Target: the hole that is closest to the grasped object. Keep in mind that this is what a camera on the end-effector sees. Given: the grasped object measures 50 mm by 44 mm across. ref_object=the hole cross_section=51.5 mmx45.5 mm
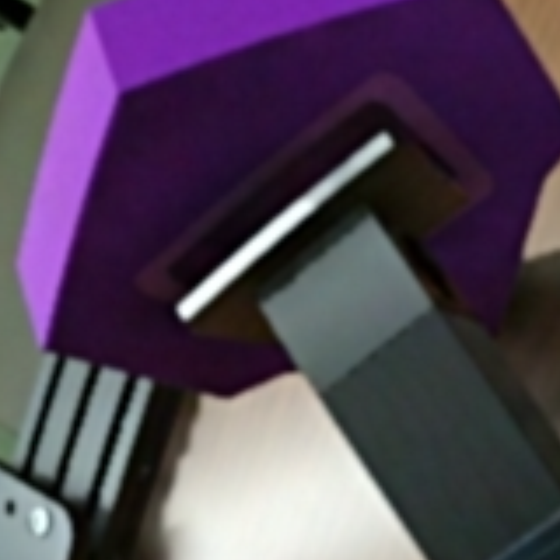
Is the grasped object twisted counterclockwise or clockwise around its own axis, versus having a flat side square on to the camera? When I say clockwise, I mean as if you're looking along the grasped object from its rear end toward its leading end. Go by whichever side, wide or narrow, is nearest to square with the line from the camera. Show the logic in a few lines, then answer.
Across its leading end, its midline runs from (229, 317) to (428, 155)
Square to the camera, that would run from (216, 312) to (434, 166)
So it's rolled about 14° counterclockwise
Answer: Counterclockwise
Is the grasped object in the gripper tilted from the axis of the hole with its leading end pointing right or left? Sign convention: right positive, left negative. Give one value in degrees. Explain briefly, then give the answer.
Leading end at (324, 237)
50 mm back along its center line: (469, 453)
If it were straight, that would be at (443, 456)
The difference has a component of 24.1 px right
At about 5.75 px/mm, that's 24.1 / 5.75 = 4.2 mm
Its rear end leans asin(4.2 / 50) = 5° that way, so its leading end points left
Answer: -5
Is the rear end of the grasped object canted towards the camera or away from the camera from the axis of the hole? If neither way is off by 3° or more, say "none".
Away
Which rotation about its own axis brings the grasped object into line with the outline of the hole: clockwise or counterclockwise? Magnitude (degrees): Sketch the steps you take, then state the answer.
Across its leading end, its midline runs from (229, 317) to (428, 155)
Matched to the hole, that would run from (231, 318) to (427, 154)
So it's rolled about 1° clockwise
Answer: Counterclockwise, 1°
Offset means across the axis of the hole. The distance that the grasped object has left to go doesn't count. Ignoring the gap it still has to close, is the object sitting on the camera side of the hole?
Yes
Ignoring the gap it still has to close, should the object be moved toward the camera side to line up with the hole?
No
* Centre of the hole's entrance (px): (326, 227)
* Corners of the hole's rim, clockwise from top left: (159, 275), (376, 93), (474, 191), (291, 331)
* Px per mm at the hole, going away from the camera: 2.8
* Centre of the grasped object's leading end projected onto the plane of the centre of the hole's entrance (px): (315, 221)
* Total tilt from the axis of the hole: 11°
